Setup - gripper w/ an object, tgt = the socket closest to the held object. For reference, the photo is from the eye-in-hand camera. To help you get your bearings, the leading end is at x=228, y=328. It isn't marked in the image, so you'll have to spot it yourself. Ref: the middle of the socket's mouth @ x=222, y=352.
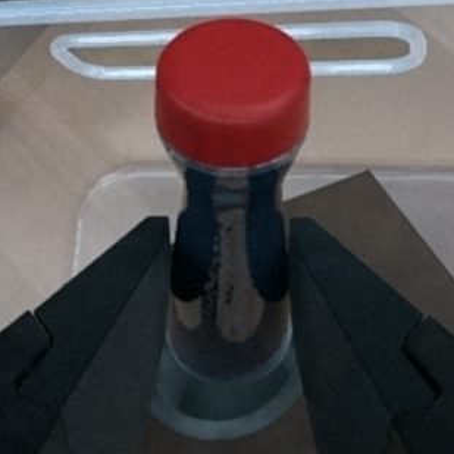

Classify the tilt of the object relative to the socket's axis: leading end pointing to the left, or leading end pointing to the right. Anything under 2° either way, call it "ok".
Left
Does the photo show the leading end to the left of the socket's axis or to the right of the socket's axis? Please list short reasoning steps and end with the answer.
Leading end at x=228, y=328, socket at x=222, y=352
Gap along the axis ≈ 7.0 mm
Pushed straight in, it lands at x=234, y=350
Its miss has a component of 12.6 px to the right
Scale that way ≈ 5.4 px/mm
Offset = 12.6 / 5.4 = 2.3 mm
Final answer: Right
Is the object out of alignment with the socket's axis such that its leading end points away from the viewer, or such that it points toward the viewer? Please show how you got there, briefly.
Leading end at x=228, y=328
50 mm back along its center line: x=231, y=139
If it were straight, that would be at x=164, y=111
The difference has a component of 39.3 px toward the viewer
At about 4.74 px/mm, that's 39.3 / 4.74 = 8.3 mm
Its rear end leans asin(8.3 / 50) = 10° that way, so its leading end points away from the viewer
Final answer: Away
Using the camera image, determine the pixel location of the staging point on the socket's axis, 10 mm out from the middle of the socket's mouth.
x=212, y=320
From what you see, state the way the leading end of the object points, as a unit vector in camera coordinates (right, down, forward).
[0.01, 0.65, 0.76]
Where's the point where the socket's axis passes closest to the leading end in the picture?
x=215, y=330
